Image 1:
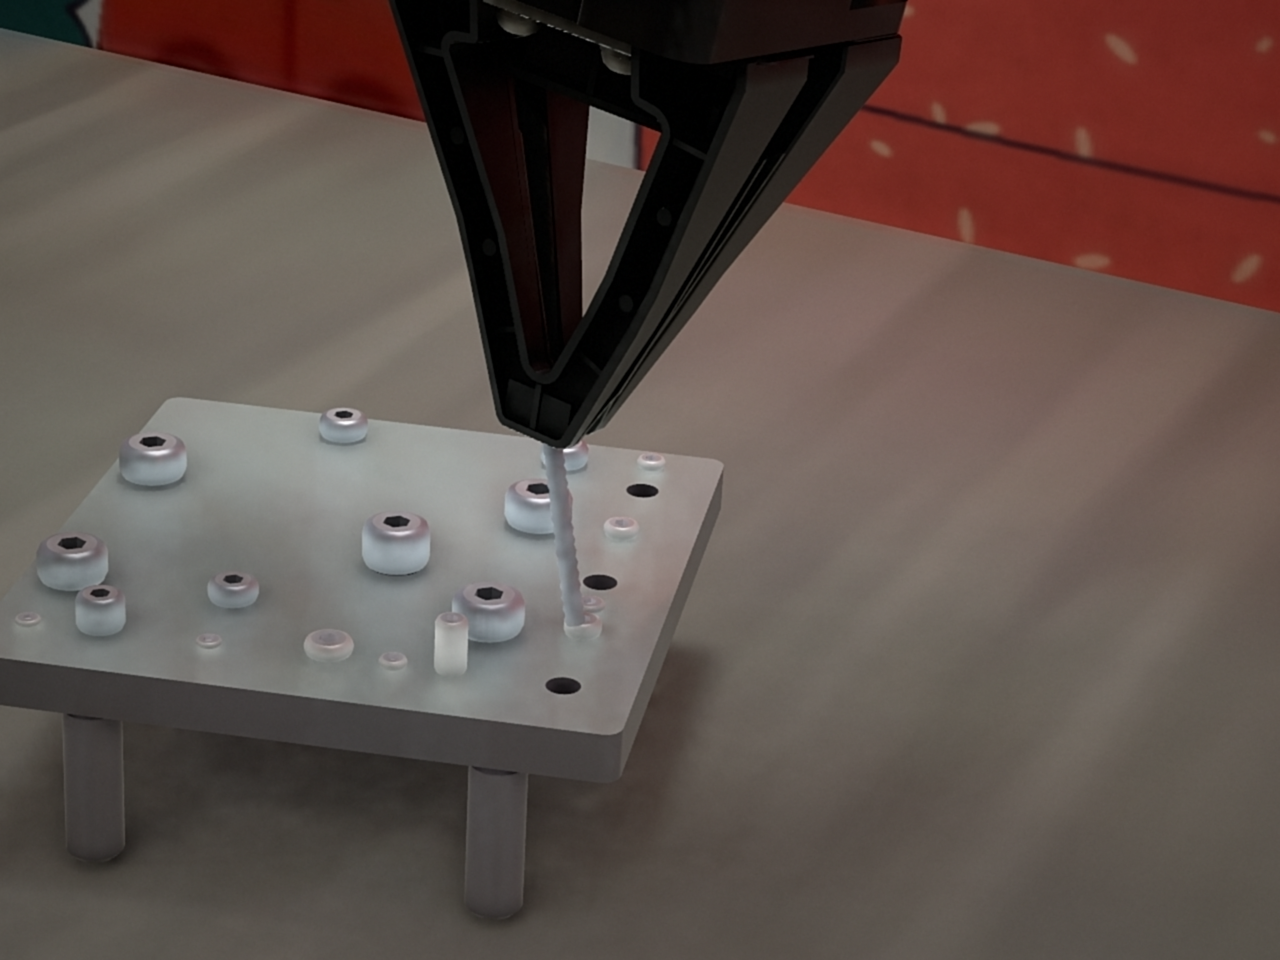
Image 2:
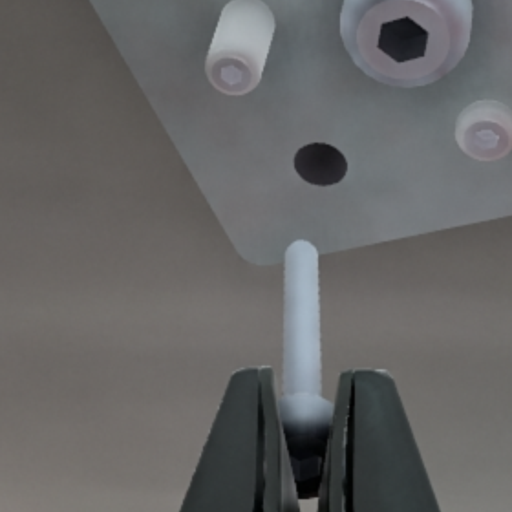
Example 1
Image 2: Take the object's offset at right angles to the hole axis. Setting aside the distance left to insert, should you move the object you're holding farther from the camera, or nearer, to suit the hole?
Nearer
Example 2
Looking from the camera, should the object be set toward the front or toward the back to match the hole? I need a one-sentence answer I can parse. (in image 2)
It should be set toward the front.
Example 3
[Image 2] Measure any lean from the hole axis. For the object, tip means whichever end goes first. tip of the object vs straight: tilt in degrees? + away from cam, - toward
+18°
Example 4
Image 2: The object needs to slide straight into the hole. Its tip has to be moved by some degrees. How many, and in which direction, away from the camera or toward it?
18 degrees, toward the camera.
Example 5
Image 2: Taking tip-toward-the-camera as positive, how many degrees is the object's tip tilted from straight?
-18 degrees
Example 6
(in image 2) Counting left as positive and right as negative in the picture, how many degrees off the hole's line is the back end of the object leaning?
-5°
